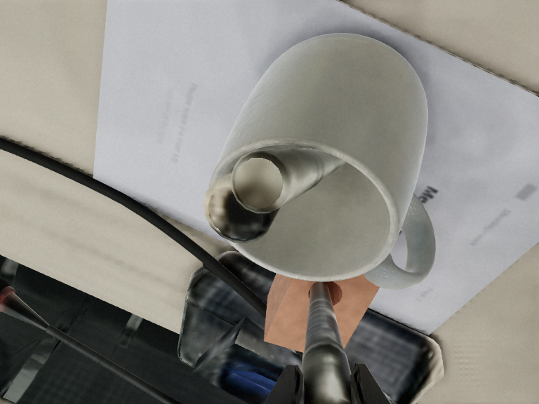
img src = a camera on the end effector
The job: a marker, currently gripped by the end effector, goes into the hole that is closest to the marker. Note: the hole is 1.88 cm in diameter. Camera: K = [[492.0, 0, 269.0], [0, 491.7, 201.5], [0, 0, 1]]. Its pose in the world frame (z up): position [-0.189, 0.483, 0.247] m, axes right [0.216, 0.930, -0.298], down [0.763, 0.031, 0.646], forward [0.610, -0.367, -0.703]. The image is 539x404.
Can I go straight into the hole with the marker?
Not yet. Swing the marker's tail end 17 degrees to the far side, pivoting on its leading end. Move the marker 3.0 mm right and 7.2 mm to the far side. Then push it straight in.
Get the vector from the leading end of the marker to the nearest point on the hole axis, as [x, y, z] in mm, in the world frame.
[7.3, 2.5, 0.6]
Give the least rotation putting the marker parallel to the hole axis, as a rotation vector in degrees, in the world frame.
[2, 16, -4]
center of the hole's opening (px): (325, 294)
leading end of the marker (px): (319, 288)
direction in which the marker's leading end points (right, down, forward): [0.07, -0.21, 0.97]
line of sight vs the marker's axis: 22 degrees
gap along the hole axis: 3.9 mm
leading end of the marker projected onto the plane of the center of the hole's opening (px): (319, 284)
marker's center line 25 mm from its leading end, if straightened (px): (321, 320)
